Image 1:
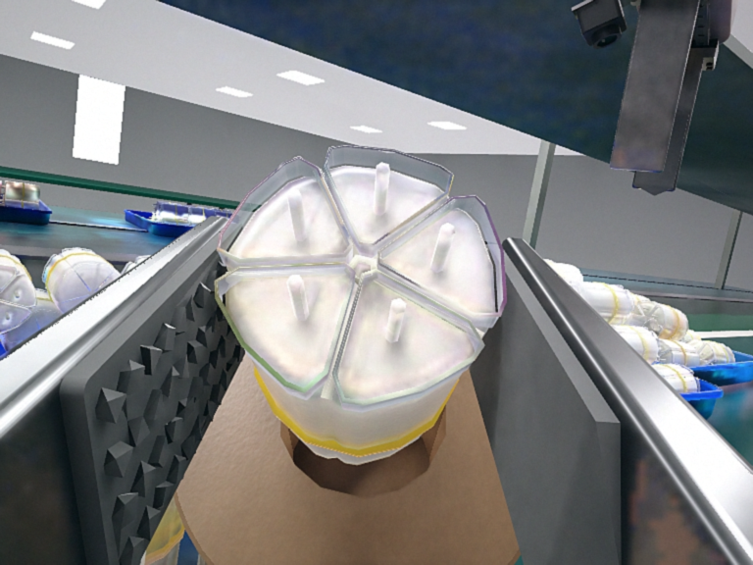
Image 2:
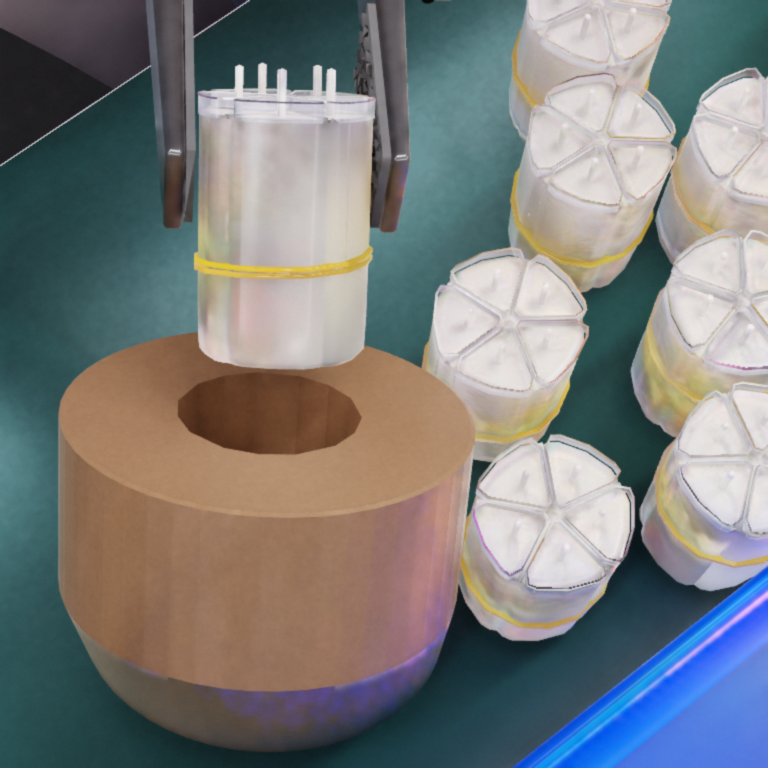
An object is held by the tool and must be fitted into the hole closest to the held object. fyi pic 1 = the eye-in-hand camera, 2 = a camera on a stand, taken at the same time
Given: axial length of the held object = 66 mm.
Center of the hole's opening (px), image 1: (363, 410)
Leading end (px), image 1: (357, 380)
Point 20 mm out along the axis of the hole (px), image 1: (365, 372)
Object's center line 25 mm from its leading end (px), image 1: (359, 344)
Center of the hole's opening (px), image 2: (269, 411)
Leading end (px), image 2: (280, 353)
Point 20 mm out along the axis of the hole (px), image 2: (273, 334)
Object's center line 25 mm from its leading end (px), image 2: (282, 245)
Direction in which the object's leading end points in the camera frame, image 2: [-0.03, 0.97, 0.23]
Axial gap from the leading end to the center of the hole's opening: 15.4 mm
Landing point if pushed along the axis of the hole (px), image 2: (276, 412)
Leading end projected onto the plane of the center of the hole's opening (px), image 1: (356, 409)
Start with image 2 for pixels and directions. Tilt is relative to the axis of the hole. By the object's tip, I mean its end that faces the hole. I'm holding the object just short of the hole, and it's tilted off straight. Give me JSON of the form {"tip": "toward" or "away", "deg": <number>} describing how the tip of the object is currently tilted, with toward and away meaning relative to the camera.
{"tip": "toward", "deg": 12}
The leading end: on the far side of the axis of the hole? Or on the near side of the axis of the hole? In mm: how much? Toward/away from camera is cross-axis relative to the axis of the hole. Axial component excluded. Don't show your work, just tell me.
Near side, 0.1 mm
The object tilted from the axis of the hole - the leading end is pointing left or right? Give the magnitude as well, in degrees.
Right, 2 degrees
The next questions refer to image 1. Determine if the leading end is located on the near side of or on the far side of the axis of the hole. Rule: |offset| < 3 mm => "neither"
neither
